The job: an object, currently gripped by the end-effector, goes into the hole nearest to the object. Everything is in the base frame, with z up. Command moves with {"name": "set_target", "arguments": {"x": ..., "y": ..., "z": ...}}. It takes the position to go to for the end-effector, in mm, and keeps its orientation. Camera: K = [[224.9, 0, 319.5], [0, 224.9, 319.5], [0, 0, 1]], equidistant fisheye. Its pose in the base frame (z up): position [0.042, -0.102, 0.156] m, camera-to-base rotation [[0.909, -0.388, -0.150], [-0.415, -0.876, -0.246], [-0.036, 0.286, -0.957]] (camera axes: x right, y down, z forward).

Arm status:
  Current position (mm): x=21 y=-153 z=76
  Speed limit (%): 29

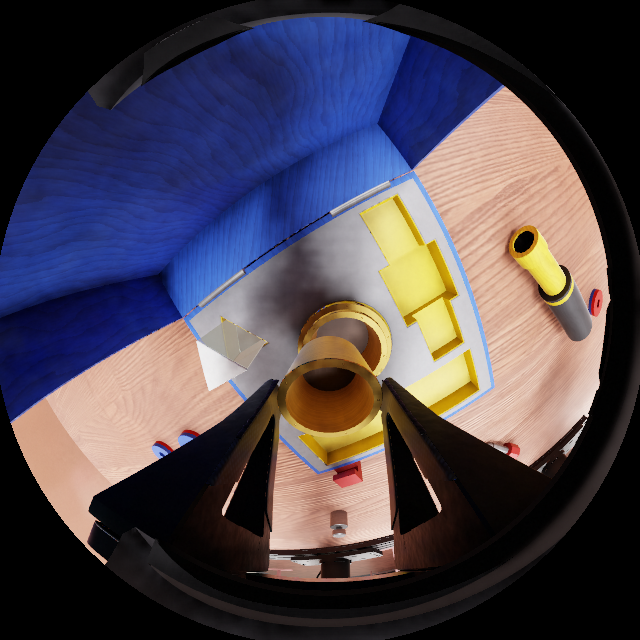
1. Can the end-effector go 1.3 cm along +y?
{"name": "set_target", "arguments": {"x": 21, "y": -140, "z": 76}}

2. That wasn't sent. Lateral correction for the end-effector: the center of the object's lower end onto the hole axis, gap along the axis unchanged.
{"name": "set_target", "arguments": {"x": 29, "y": -157, "z": 76}}
